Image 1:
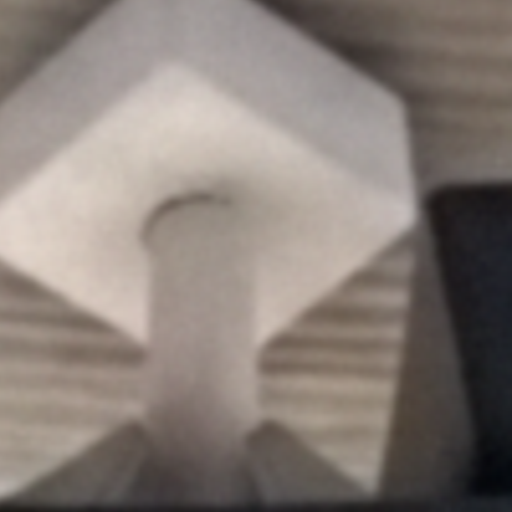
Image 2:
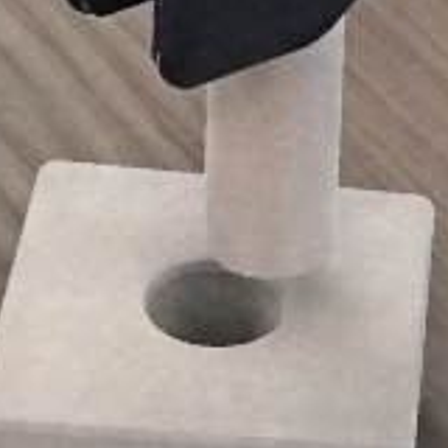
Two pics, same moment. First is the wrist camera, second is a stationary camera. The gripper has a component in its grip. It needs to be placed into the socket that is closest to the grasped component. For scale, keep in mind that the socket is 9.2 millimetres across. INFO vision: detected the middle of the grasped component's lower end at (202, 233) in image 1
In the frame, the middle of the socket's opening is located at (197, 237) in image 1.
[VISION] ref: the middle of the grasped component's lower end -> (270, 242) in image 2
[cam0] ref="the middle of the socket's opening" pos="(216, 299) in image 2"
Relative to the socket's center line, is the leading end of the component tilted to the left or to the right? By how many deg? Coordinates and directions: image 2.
right, 1°
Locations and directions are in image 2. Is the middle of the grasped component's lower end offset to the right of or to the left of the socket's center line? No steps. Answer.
right
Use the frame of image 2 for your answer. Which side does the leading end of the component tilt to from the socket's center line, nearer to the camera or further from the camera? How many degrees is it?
further, 1°
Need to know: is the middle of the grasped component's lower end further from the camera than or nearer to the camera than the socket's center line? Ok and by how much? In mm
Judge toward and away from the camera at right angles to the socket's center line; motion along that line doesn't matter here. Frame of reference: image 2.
further, 2.0 mm
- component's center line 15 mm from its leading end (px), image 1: (201, 363)
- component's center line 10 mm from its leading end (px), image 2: (273, 122)
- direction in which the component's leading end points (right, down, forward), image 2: [-0.06, 0.86, 0.50]
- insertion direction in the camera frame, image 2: [-0.08, 0.87, 0.49]
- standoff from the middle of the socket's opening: 3.5 mm
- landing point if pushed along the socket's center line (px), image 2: (267, 283)
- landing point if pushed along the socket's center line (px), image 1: (202, 205)
